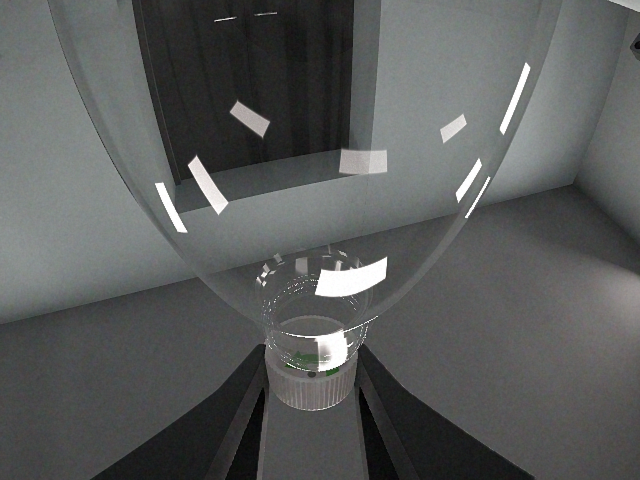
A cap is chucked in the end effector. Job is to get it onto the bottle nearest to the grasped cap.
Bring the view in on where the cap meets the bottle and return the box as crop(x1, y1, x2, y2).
crop(200, 250, 370, 420)
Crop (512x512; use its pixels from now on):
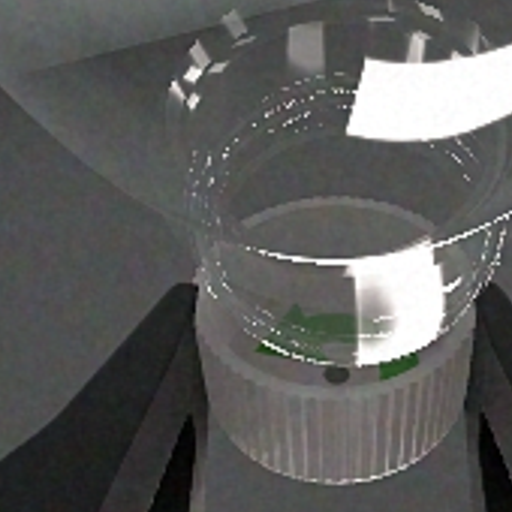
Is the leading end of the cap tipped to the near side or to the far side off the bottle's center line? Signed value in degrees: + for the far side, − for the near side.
+17
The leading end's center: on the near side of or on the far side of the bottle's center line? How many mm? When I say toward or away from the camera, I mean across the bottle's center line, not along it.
far side, 1.6 mm
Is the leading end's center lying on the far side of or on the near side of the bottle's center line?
far side
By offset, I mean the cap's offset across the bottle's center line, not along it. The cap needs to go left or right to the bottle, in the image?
Right
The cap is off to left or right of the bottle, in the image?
Left
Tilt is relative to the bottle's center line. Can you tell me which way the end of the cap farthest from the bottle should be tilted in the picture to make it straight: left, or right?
Right
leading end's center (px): [334, 288]
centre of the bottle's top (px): [347, 237]
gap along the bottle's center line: 13.9 mm
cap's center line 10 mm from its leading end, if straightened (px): [337, 326]
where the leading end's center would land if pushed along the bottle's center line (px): [330, 223]
